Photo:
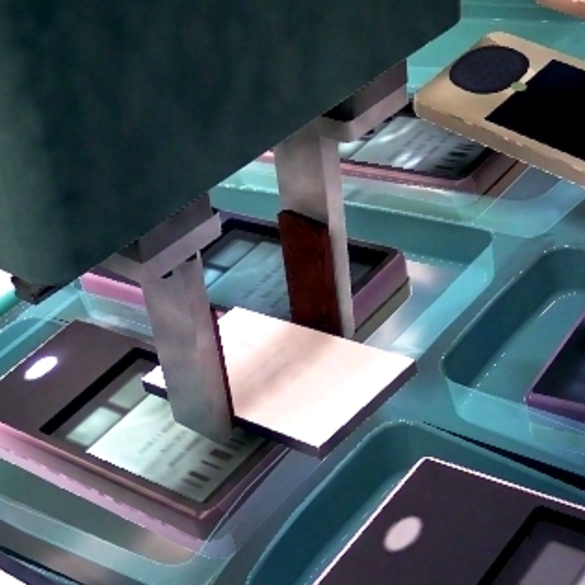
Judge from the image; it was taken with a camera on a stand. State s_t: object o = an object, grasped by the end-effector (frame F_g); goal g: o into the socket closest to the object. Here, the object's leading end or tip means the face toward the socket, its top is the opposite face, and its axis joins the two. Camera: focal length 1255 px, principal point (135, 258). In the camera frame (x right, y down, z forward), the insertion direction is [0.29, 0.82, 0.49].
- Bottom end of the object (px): (276, 382)
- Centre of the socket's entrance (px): (167, 417)
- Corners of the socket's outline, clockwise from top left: (35, 430), (135, 345), (308, 404), (205, 506)
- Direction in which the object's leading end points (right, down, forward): [0.26, 0.85, 0.45]
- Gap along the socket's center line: 0.0022 m
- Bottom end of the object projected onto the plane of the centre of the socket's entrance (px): (278, 388)
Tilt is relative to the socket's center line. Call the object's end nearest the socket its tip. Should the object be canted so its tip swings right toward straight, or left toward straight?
Right
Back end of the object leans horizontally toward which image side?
Right
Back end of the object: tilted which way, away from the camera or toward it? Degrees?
Away from the camera, 3°
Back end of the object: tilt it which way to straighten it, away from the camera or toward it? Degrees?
Toward the camera, 3°
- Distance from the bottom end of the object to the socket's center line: 0.0326 m
